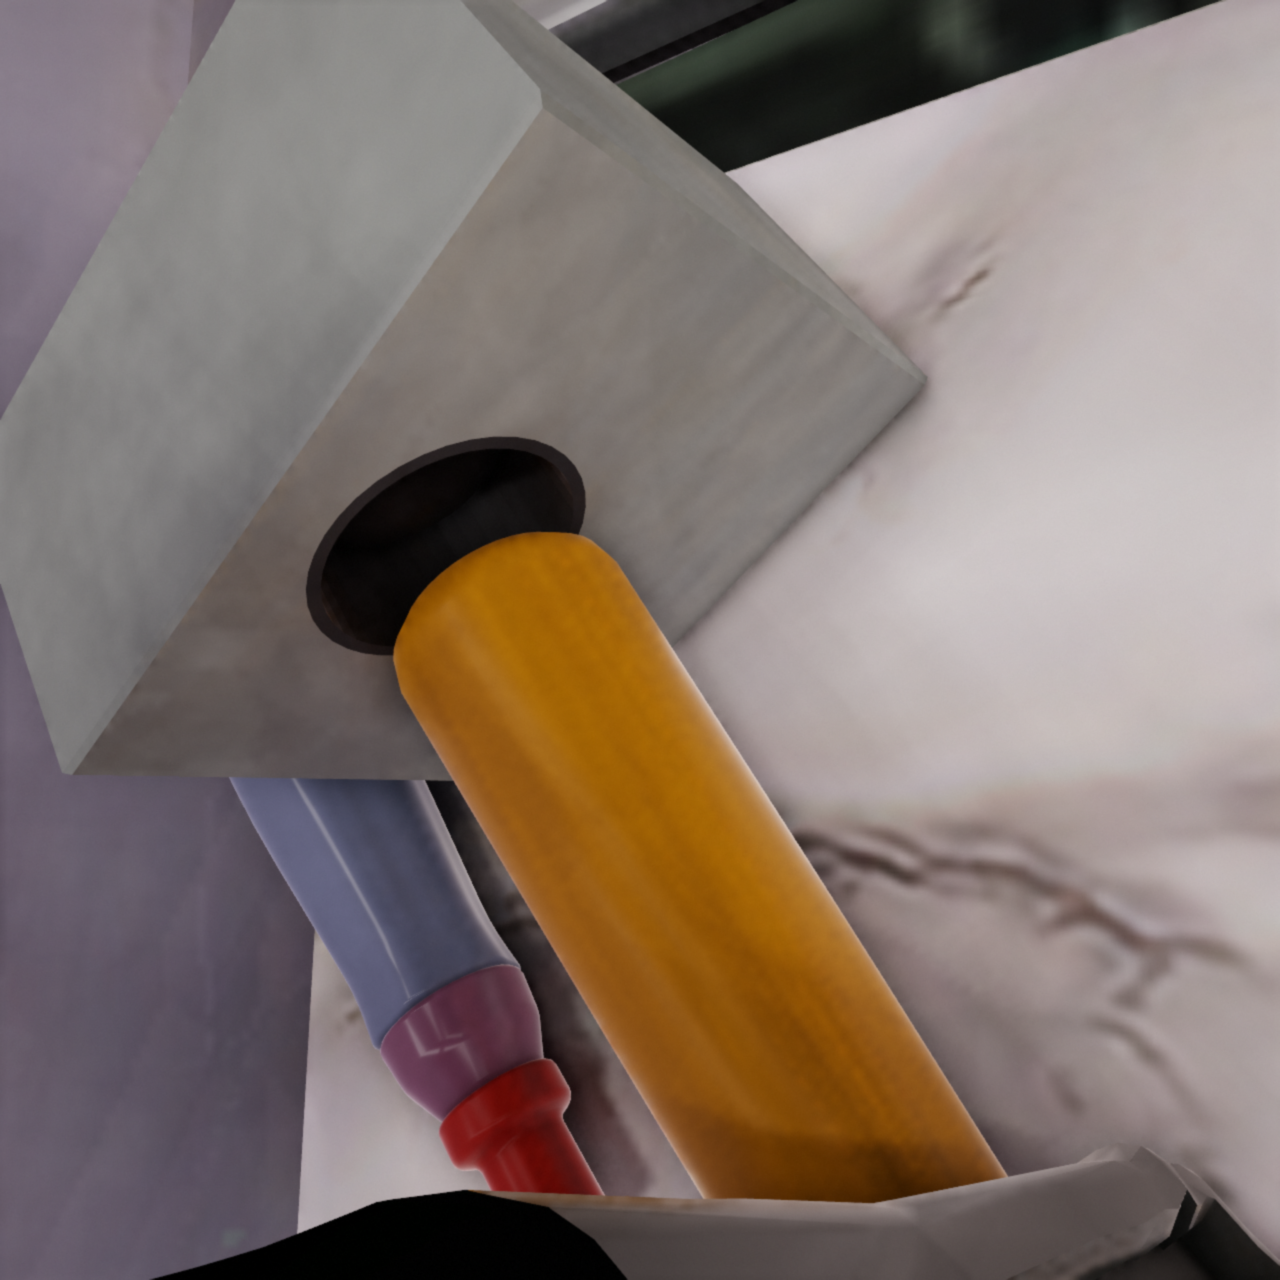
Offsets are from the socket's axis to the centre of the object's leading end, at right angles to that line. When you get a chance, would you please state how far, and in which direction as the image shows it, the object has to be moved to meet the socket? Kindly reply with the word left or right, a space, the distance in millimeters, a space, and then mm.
left 0.8 mm
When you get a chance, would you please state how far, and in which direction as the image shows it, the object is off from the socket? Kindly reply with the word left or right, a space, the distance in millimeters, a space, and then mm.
right 0.8 mm
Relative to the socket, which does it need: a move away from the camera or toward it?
toward
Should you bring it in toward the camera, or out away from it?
In toward the camera
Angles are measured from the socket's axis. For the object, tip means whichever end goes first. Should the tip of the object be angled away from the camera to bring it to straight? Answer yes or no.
yes
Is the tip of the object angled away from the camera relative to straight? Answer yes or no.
no
